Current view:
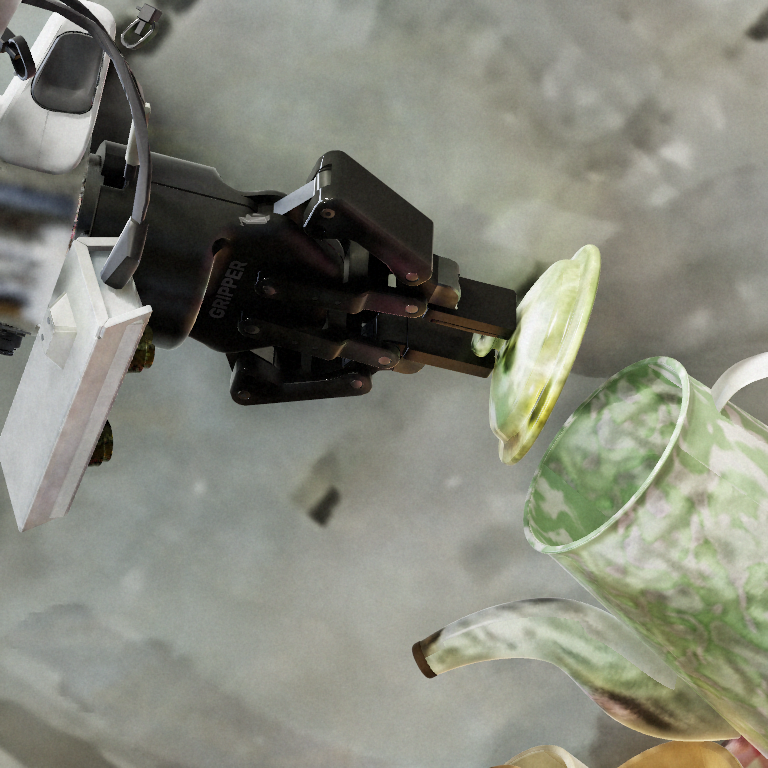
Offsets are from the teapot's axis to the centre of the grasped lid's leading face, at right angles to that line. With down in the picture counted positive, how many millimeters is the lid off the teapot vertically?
-18 mm
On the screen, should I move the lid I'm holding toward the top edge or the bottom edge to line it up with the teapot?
bottom
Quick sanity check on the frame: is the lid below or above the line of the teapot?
Above
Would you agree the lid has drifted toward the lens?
No
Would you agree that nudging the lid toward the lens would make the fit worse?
No
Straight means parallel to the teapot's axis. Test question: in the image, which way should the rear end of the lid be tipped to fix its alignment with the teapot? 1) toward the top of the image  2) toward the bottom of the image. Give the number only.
1
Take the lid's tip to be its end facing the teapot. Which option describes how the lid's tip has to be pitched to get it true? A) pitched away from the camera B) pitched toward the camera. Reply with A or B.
A
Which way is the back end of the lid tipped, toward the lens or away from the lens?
Away from the lens
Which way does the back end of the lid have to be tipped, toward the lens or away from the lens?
Toward the lens
